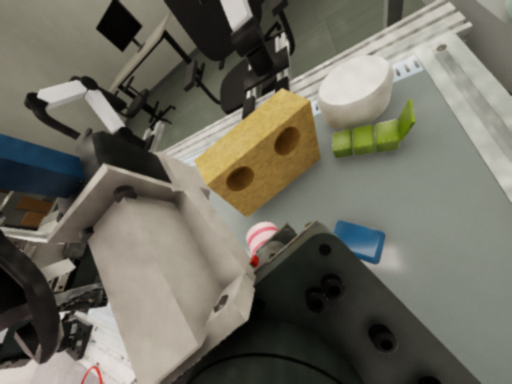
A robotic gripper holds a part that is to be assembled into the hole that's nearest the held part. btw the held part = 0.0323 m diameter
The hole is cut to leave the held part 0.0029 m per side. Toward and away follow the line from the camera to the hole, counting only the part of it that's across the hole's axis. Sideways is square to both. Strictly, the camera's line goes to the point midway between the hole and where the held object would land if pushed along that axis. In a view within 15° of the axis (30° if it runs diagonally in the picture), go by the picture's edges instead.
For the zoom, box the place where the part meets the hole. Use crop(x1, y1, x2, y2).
crop(170, 130, 300, 260)
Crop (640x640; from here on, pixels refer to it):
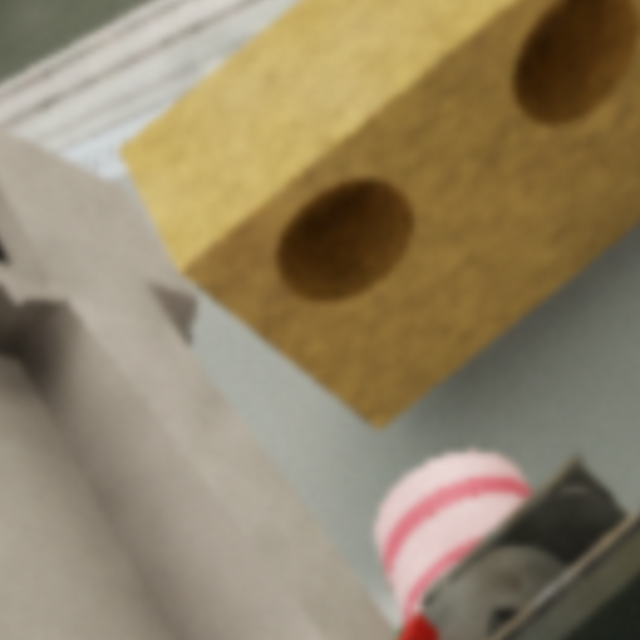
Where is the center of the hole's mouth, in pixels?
x=347, y=243
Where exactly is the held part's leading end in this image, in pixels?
x=448, y=506
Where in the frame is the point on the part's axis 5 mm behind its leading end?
x=457, y=525
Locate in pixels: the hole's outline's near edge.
x=316, y=194
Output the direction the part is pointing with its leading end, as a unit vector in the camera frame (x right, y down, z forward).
[-0.31, -0.52, 0.79]
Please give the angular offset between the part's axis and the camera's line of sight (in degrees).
50°
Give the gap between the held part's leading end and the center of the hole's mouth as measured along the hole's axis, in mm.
75 mm
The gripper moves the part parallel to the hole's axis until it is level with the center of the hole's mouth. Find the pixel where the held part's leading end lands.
x=304, y=282
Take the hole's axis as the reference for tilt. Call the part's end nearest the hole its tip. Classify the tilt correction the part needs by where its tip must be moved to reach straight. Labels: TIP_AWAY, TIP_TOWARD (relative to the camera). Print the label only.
TIP_TOWARD
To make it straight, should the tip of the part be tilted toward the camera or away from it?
The tip should be tilted 14° toward the camera.
